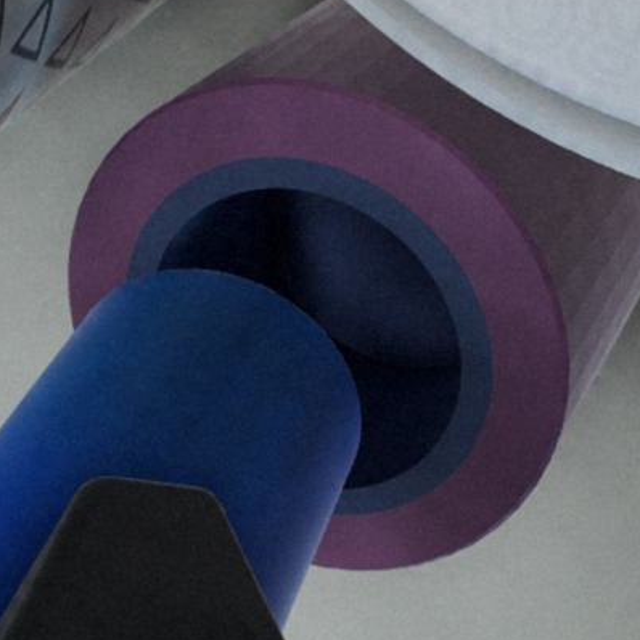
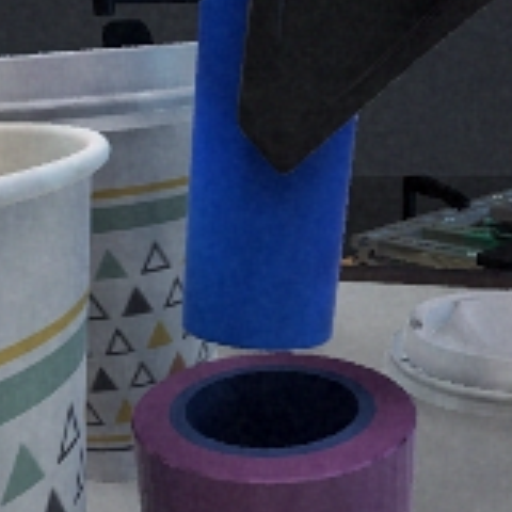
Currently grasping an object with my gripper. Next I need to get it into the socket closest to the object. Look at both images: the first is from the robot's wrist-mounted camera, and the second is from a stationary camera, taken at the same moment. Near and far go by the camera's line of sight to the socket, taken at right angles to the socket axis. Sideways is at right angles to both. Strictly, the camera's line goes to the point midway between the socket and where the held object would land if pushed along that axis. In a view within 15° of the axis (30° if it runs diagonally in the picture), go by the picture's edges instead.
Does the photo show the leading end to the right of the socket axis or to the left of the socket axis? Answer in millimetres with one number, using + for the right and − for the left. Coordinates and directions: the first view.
-2.5
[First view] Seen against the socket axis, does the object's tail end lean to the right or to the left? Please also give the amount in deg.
9° right
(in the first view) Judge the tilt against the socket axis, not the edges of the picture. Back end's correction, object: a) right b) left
b
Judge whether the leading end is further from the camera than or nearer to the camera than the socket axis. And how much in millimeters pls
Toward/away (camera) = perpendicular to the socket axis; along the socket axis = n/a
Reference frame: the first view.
0.1 mm nearer
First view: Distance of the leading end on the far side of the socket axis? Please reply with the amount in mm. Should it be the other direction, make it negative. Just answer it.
-0.1
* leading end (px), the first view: (213, 401)
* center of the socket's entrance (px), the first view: (300, 345)
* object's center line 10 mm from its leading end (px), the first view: (182, 457)
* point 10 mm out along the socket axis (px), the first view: (261, 387)
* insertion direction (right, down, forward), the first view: [0.42, -0.47, 0.78]
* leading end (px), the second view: (256, 329)
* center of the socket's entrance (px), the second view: (271, 405)
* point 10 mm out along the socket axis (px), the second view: (269, 361)
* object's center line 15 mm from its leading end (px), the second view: (262, 254)
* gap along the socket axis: 17.2 mm
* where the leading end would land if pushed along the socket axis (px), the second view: (259, 407)
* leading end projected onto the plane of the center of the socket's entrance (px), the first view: (283, 329)
